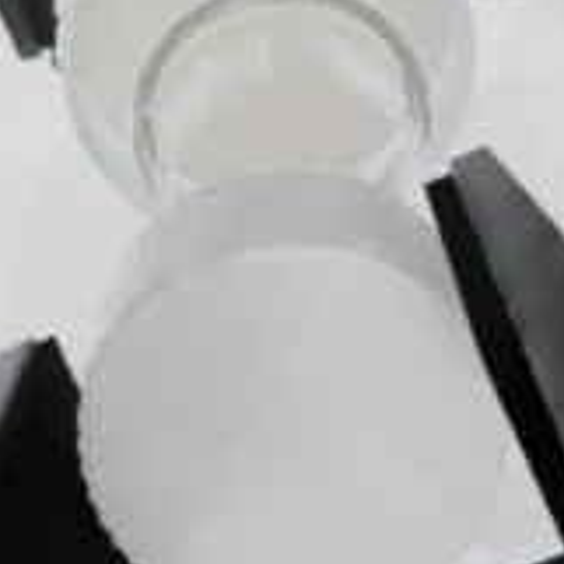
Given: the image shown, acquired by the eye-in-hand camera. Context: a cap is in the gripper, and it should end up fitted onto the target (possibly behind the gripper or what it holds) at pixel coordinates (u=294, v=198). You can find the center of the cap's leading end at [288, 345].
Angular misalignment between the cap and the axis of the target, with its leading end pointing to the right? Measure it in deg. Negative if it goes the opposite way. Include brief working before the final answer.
Leading end at [288, 345]
10 mm back along its center line: [291, 393]
If it were straight, that would be at [296, 404]
The difference has a component of 3.4 px to the left
At about 10.73 px/mm, that's 3.4 / 10.73 = 0.3 mm
Its tail end leans asin(0.3 / 10) = 2° that way, so its leading end points to the right
Answer: 2
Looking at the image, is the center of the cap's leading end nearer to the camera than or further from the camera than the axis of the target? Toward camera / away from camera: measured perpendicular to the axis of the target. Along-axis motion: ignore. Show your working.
Leading end at [288, 345], target at [294, 198]
Gap along the axis ≈ 28.2 mm
Pushed straight on, it lands at [269, 213]
Its miss has a component of 10.6 px further from the camera
Scale that way ≈ 7.62 px/mm
Offset = 10.6 / 7.62 = 1.4 mm
Answer: Further
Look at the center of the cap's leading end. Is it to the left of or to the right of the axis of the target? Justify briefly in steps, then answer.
Leading end at [288, 345], target at [294, 198]
Gap along the axis ≈ 28.2 mm
Pushed straight on, it lands at [269, 213]
Its miss has a component of 27.1 px to the left
Scale that way ≈ 8.42 px/mm
Offset = 27.1 / 8.42 = 3.2 mm
Answer: Left
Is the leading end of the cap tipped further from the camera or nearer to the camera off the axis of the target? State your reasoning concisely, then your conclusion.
Leading end at [288, 345]
10 mm back along its center line: [291, 393]
If it were straight, that would be at [296, 404]
The difference has a component of 11.4 px nearer to the camera
At about 9.31 px/mm, that's 11.4 / 9.31 = 1.2 mm
Its tail end leans asin(1.2 / 10) = 7° that way, so its leading end points further from the camera
Answer: Further
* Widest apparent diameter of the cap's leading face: 383 px
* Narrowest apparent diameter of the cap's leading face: 358 px
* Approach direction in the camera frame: [-0.05, -0.27, 0.96]
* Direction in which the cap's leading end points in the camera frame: [0.00, -0.16, 0.99]
